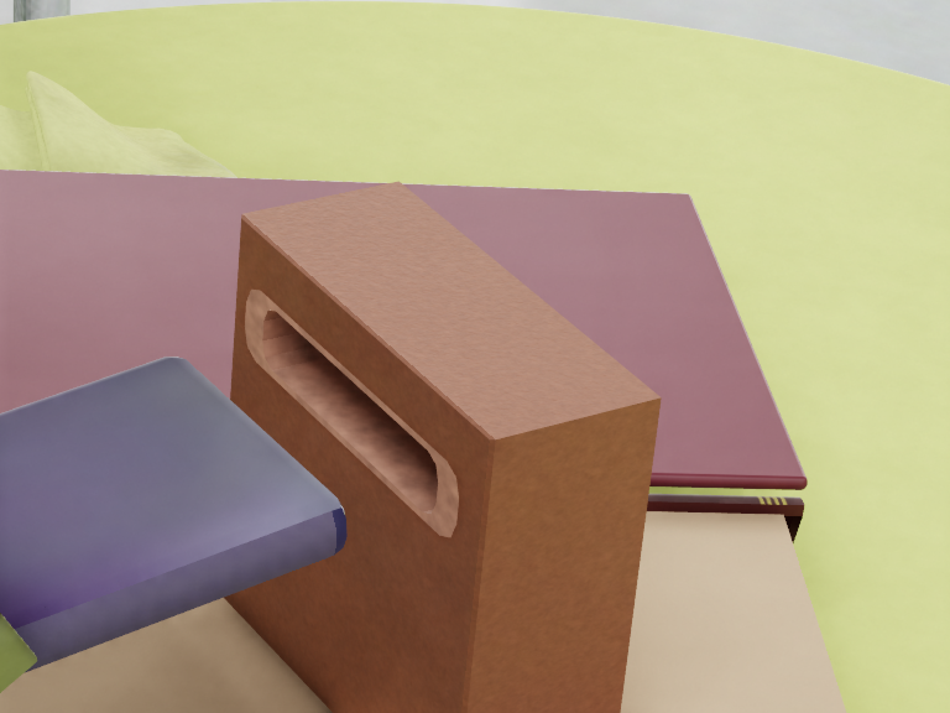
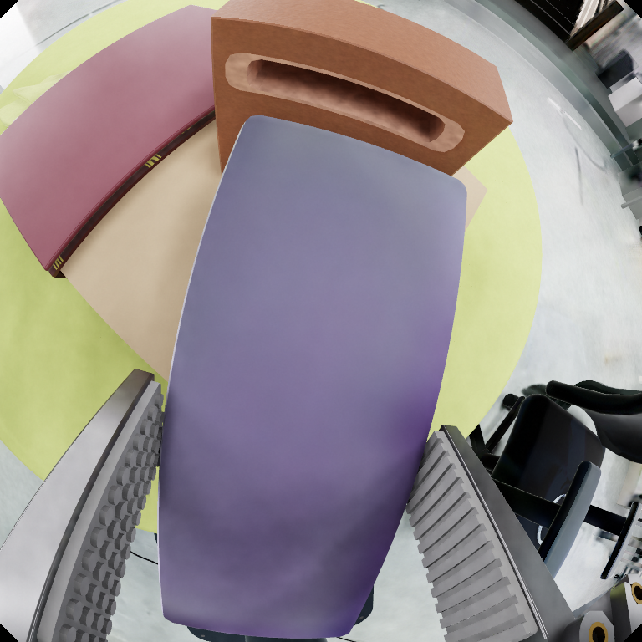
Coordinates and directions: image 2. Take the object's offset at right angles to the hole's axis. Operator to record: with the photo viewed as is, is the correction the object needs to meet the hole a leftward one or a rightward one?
Leftward
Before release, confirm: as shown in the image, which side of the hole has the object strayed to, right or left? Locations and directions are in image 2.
Right
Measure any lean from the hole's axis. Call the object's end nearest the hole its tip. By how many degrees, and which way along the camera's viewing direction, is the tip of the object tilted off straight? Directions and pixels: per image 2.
6° toward the camera
